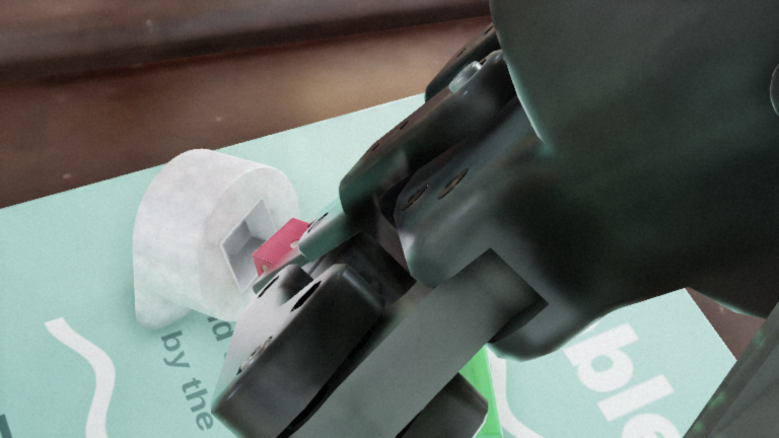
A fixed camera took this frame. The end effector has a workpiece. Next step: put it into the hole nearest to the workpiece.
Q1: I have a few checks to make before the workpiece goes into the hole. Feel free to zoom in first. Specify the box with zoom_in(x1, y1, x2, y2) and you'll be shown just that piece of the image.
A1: zoom_in(130, 150, 340, 360)
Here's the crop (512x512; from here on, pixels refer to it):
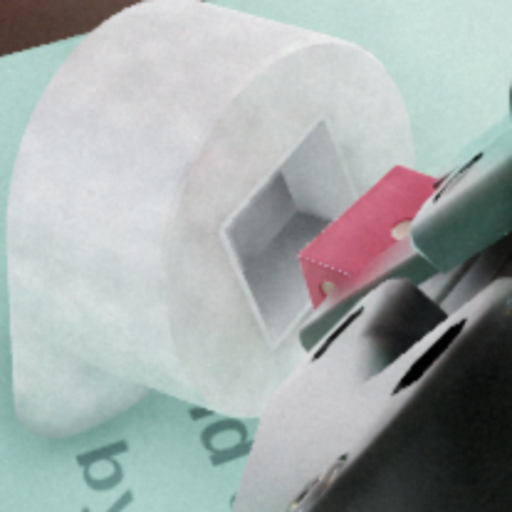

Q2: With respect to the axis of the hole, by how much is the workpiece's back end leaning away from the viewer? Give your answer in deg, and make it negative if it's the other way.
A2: -3

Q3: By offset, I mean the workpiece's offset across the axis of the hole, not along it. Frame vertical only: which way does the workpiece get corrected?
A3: Toward the top

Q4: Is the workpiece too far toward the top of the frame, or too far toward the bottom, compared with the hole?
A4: Too far toward the bottom

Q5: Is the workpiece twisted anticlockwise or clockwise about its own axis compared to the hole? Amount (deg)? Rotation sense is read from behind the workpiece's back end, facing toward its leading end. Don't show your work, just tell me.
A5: Clockwise, 6°

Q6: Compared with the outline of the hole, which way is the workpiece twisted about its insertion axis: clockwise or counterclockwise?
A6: It's twisted clockwise.

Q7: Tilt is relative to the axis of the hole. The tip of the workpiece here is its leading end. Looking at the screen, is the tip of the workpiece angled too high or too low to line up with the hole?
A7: Too high

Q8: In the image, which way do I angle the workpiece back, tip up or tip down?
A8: Tip down

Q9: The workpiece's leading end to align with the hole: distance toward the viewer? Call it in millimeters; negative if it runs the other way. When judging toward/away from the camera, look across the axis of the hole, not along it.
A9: 2

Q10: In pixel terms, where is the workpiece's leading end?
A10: (362, 266)

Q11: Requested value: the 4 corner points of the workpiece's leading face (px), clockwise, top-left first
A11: (294, 253), (395, 161), (426, 278), (329, 372)

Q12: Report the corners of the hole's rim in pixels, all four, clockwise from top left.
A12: (323, 116), (366, 232), (273, 344), (223, 229)

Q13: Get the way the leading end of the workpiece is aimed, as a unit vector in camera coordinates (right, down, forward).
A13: [-0.81, -0.26, 0.52]

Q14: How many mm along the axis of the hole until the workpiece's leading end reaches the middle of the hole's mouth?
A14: 7 mm

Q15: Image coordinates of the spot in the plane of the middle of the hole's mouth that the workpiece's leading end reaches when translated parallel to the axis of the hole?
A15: (303, 247)

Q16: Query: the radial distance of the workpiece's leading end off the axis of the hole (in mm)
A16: 2 mm
